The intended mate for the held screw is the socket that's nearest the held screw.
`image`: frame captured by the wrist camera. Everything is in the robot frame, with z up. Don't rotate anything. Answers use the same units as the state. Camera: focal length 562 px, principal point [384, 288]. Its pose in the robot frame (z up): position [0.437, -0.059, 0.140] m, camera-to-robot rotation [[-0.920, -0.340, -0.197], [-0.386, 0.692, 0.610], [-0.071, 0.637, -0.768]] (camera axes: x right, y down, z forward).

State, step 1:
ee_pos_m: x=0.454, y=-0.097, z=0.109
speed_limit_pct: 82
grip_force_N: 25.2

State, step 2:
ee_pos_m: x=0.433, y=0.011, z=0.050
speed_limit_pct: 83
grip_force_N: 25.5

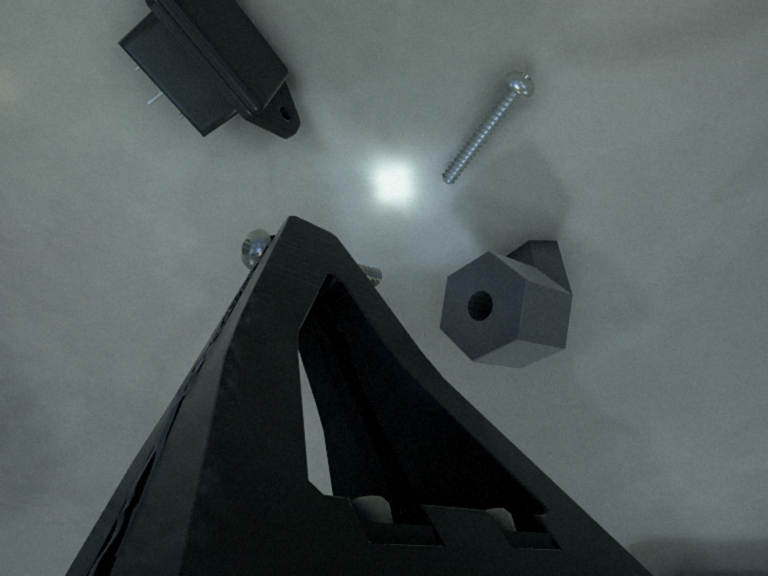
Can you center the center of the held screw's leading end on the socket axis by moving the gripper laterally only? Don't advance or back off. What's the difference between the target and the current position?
x=-0.004, y=-0.004, z=0.005
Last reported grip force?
25.5 N
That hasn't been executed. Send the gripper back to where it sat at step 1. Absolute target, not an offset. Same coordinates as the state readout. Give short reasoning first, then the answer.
Now at x=0.433, y=0.011, z=0.050
Move by x=0.021, y=-0.108, z=0.059
x: 0.433 + 0.021 = 0.454
y: 0.011 - 0.108 = -0.097
z: 0.050 + 0.059 = 0.109
So: x=0.454, y=-0.097, z=0.109
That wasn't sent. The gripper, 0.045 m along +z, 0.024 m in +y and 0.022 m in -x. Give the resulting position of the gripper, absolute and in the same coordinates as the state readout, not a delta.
x=0.411, y=0.035, z=0.095
